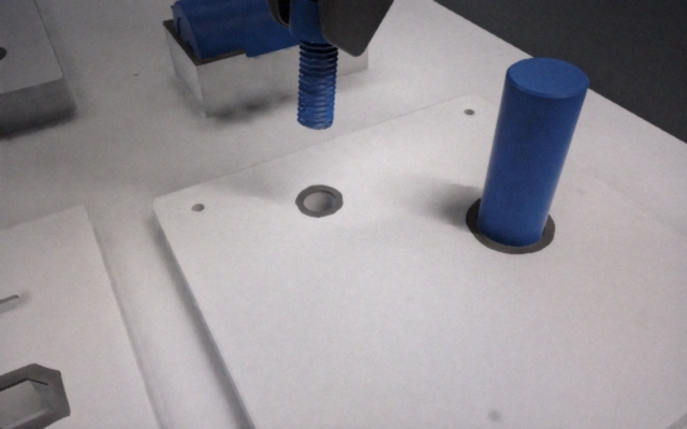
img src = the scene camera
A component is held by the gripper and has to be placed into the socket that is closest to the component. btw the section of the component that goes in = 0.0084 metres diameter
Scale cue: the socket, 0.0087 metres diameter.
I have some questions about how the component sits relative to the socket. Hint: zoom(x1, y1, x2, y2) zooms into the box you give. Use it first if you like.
zoom(200, 0, 520, 320)
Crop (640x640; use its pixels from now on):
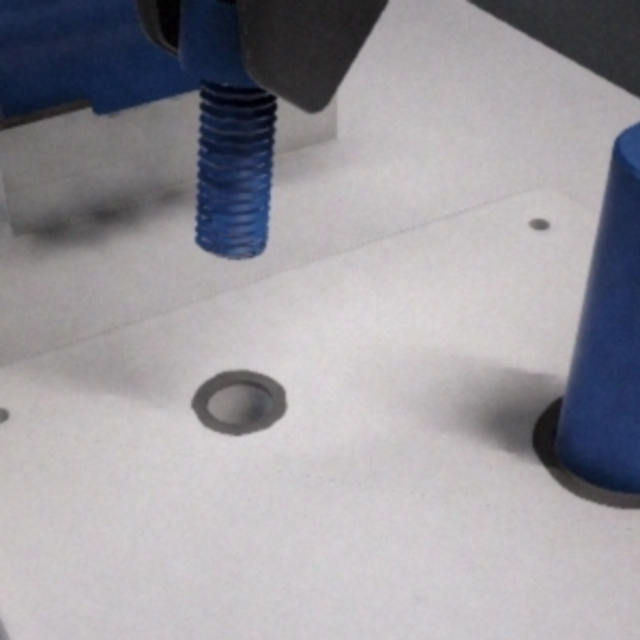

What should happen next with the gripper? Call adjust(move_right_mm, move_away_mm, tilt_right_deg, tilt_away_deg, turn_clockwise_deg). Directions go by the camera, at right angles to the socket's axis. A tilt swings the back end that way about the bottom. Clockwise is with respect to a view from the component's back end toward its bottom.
adjust(-0.1, 3.0, -7, -7, 0)
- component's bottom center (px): (231, 244)
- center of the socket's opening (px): (239, 401)
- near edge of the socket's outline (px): (241, 424)
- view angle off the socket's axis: 49°
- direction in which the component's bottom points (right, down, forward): [-0.09, 0.81, 0.57]
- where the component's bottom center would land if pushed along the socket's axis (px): (241, 416)
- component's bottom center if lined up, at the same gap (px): (229, 230)
